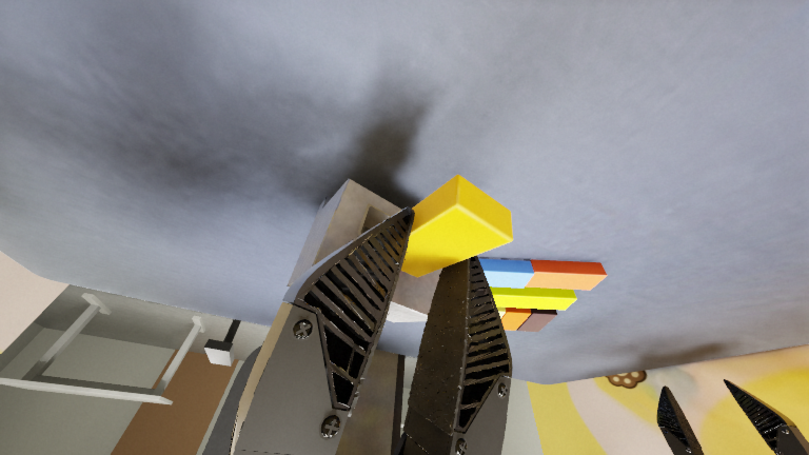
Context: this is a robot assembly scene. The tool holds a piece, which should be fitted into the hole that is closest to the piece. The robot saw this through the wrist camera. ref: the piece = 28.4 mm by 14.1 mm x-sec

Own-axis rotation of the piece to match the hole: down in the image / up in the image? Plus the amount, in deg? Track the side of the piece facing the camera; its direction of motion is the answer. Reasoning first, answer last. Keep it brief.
Across its leading end, its midline runs from [374, 245] to [419, 266]
Matched to the hole, that would run from [374, 245] to [419, 266]
So it's rolled about 0°
Answer: 0°
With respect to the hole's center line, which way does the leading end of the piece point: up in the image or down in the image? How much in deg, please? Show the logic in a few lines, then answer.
Leading end at [397, 256]
50 mm back along its center line: [470, 216]
If it were straight, that would be at [473, 225]
The difference has a component of 9.1 px up in the image
At about 2.74 px/mm, that's 9.1 / 2.74 = 3.3 mm
Its tail end leans asin(3.3 / 50) = 4° that way, so its leading end points down in the image
Answer: 4° down
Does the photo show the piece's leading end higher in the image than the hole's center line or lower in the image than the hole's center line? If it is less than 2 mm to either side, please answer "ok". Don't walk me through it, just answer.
lower
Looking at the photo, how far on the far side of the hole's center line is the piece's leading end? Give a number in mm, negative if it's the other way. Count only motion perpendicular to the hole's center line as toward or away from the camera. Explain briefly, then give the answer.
Leading end at [397, 256], hole at [389, 231]
Gap along the axis ≈ 13.2 mm
Pushed straight in, it lands at [384, 261]
Its miss has a component of 17.2 px toward the camera
Scale that way ≈ 1.44 px/mm
Offset = 17.2 / 1.44 = 11.9 mm
Answer: -11.9
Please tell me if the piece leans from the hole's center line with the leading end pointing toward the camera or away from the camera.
toward
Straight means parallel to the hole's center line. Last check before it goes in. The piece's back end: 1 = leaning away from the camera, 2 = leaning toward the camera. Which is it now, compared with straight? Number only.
1
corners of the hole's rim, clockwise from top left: [369, 205], [414, 230], [408, 257], [360, 233]
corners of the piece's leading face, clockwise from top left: [377, 233], [421, 254], [417, 278], [370, 257]
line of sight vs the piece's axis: 38°
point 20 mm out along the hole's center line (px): [409, 220]
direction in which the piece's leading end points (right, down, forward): [-0.56, 0.38, 0.74]
